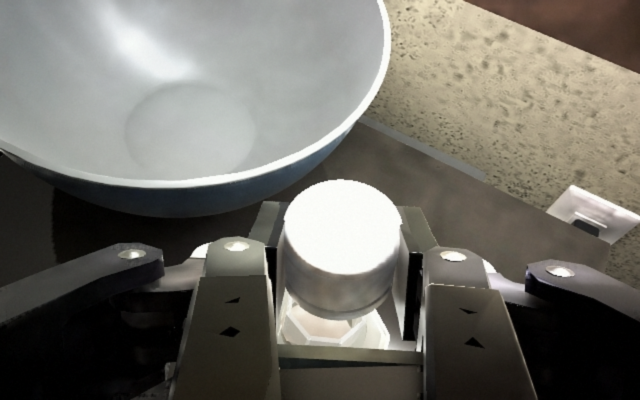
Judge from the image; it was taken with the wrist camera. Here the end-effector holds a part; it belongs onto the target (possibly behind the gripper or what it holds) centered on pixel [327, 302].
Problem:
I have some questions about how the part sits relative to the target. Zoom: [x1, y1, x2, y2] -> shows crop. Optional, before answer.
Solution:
[250, 200, 450, 400]
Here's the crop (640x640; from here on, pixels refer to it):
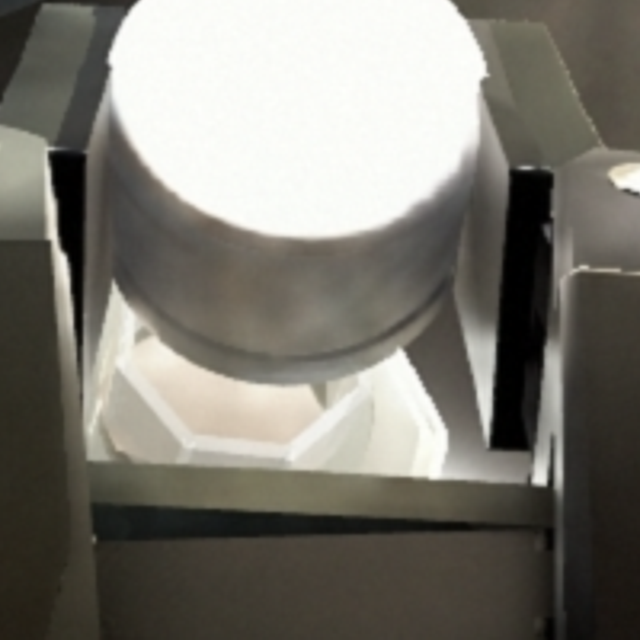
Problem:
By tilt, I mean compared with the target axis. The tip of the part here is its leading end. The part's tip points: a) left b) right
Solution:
b
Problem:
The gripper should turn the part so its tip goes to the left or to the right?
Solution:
So the tip goes to the left.
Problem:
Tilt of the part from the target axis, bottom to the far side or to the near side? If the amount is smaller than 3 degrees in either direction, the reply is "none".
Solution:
none
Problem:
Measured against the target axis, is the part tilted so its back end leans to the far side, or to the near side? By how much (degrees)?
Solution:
1 degree to the far side
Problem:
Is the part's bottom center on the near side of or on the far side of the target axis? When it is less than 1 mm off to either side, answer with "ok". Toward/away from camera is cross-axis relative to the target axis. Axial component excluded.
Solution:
Far side
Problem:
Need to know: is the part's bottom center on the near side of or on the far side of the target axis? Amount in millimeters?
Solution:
2 mm to the far side
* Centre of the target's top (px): [248, 328]
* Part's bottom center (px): [284, 218]
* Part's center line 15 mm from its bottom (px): [292, 127]
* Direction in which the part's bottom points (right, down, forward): [-0.02, 0.59, 0.81]
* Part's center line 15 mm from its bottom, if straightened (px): [314, 137]
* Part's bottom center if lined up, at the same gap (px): [282, 240]
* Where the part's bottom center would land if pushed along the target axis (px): [251, 308]
